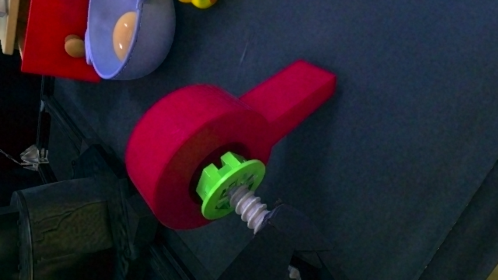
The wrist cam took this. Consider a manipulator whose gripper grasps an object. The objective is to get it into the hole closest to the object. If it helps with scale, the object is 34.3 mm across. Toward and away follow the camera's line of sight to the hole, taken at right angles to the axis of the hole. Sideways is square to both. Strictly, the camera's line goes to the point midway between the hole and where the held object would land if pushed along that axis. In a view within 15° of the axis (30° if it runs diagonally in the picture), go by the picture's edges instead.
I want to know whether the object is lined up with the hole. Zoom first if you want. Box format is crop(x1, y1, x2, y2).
crop(140, 80, 290, 230)
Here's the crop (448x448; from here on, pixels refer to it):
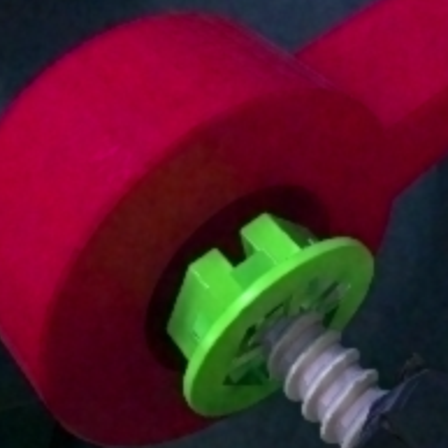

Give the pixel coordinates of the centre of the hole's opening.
(244, 281)

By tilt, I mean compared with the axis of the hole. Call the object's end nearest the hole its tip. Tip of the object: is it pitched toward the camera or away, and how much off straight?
Toward, 8°

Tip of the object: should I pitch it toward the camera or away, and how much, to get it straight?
Away, 8°

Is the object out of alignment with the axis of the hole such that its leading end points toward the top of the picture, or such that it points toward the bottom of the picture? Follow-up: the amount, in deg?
Up, 4°

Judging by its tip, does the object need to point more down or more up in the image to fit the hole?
down

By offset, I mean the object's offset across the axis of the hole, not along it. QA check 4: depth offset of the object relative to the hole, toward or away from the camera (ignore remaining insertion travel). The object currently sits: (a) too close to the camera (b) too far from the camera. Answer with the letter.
a

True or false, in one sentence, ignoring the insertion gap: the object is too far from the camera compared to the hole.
False, it is not too far from the camera.

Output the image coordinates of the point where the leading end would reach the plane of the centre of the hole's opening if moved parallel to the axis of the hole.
(225, 263)

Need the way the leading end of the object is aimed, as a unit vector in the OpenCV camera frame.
[-0.64, -0.62, 0.46]

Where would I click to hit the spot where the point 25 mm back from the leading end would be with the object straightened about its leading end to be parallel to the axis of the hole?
(344, 380)

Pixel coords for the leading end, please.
(237, 275)

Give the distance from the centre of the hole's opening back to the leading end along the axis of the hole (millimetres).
3.2 mm
